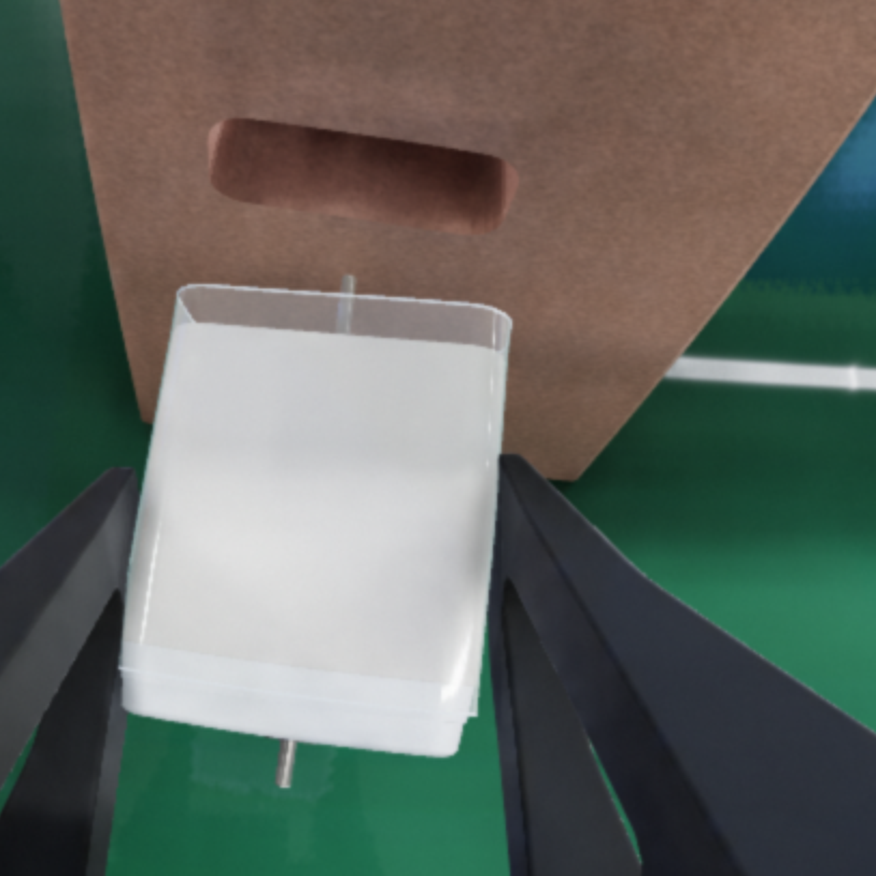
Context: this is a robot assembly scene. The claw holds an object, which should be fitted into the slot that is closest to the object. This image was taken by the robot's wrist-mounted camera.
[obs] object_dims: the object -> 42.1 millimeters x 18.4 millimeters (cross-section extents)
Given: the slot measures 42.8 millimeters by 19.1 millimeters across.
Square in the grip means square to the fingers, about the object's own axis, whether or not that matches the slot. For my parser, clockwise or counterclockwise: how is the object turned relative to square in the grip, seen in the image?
counterclockwise
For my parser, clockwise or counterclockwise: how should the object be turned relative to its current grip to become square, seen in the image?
clockwise
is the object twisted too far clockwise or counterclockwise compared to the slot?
counterclockwise
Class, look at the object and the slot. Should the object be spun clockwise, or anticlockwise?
clockwise
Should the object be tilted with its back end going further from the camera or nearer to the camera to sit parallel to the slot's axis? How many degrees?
Nearer, 9°
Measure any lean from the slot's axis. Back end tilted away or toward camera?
away
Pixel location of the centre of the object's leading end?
[349, 276]
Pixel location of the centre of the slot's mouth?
[360, 179]
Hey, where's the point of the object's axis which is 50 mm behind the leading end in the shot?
[298, 671]
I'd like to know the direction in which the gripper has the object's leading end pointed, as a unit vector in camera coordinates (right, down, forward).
[0.13, -0.92, 0.37]
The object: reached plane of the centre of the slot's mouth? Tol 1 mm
No
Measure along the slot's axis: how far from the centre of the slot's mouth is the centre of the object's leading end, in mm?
16 mm
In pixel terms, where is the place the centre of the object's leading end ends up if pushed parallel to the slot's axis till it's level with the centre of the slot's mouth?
[361, 179]
